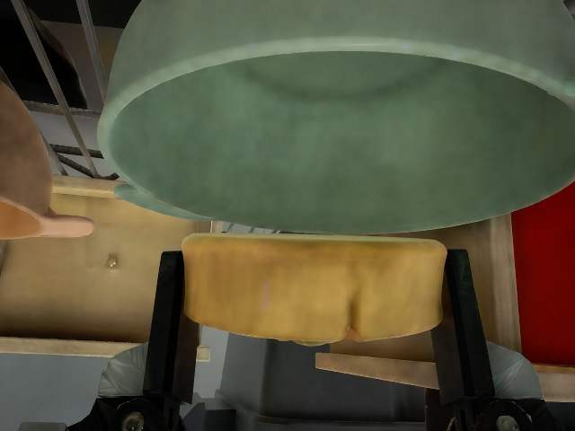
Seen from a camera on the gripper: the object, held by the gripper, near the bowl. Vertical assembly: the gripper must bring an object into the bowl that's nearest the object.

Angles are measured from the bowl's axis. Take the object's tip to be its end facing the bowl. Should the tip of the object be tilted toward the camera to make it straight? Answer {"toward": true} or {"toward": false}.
{"toward": false}
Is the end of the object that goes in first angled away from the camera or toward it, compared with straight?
toward
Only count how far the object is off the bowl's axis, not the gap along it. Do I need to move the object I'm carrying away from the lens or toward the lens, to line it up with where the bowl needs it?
I need to move it toward the lens.
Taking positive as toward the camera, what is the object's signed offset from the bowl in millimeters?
-14 mm
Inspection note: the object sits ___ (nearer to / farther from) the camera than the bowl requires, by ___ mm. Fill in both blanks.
Farther from, 14 mm
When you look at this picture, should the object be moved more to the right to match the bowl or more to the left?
right
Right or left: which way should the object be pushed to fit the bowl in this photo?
It should be pushed to the right.
